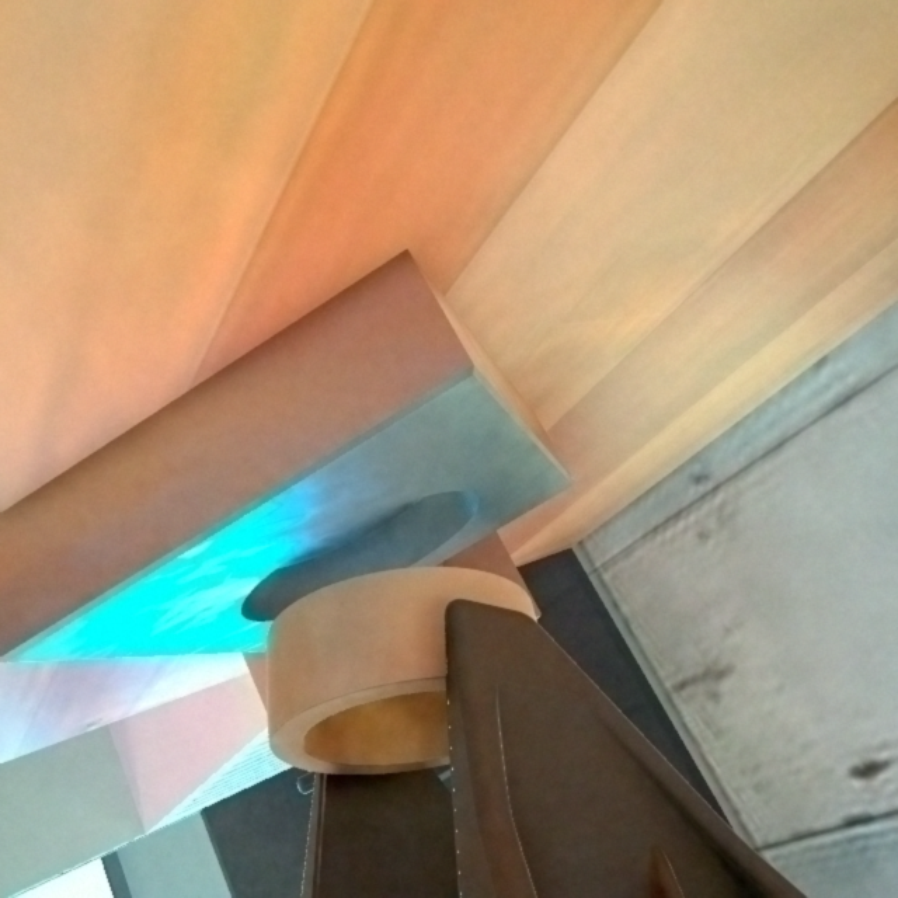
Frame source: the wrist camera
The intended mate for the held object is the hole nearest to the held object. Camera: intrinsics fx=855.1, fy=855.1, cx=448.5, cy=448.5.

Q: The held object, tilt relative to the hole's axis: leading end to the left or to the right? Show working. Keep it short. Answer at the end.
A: Leading end at (401, 630)
10 mm back along its center line: (409, 695)
If it were straight, that would be at (431, 692)
The difference has a component of 21.0 px to the left
At about 7.03 px/mm, that's 21.0 / 7.03 = 3.0 mm
Its tail end leans asin(3.0 / 10) = 17° that way, so its leading end points to the right
Final answer: Right

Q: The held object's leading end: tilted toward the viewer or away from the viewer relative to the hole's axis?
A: Away

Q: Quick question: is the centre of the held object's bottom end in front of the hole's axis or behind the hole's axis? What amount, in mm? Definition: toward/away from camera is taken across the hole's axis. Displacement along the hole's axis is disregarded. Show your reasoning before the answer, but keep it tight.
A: Leading end at (401, 630), hole at (364, 559)
Gap along the axis ≈ 13.2 mm
Pushed straight in, it lands at (364, 552)
Its miss has a component of 5.5 px toward the viewer
Scale that way ≈ 1.61 px/mm
Offset = 5.5 / 1.61 = 3.4 mm
Final answer: In front, 3.4 mm
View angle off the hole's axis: 76°
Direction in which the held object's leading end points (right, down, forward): [-0.15, -0.81, 0.57]
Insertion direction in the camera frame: [-0.45, -0.84, 0.31]
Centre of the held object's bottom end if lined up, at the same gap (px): (400, 634)
